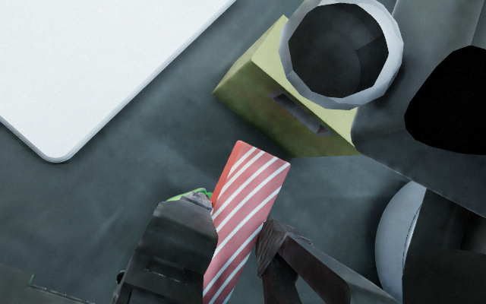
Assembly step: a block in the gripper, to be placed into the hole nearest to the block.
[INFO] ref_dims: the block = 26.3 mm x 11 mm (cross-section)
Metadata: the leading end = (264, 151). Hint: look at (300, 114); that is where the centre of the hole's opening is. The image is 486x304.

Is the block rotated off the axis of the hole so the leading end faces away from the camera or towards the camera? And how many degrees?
13° towards
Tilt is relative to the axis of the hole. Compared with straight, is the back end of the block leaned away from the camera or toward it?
Away from the camera
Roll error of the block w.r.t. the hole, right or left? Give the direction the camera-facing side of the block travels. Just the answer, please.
right
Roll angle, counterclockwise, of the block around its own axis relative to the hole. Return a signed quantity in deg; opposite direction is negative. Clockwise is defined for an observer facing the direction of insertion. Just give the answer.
-4
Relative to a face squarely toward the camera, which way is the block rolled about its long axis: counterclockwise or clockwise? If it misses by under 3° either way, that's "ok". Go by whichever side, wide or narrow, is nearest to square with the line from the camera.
clockwise
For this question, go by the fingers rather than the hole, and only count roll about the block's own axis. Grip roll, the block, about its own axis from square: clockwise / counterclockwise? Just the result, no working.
clockwise
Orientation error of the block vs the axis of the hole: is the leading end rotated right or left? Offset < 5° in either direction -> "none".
left
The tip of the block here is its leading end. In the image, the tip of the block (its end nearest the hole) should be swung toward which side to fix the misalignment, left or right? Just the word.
right
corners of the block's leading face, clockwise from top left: (237, 139), (243, 141), (292, 164), (283, 160)
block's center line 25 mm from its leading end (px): (242, 199)
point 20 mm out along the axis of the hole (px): (277, 147)
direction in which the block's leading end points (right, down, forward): [0.42, -0.91, -0.02]
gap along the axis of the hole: 25.2 mm
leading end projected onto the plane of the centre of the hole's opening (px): (293, 109)
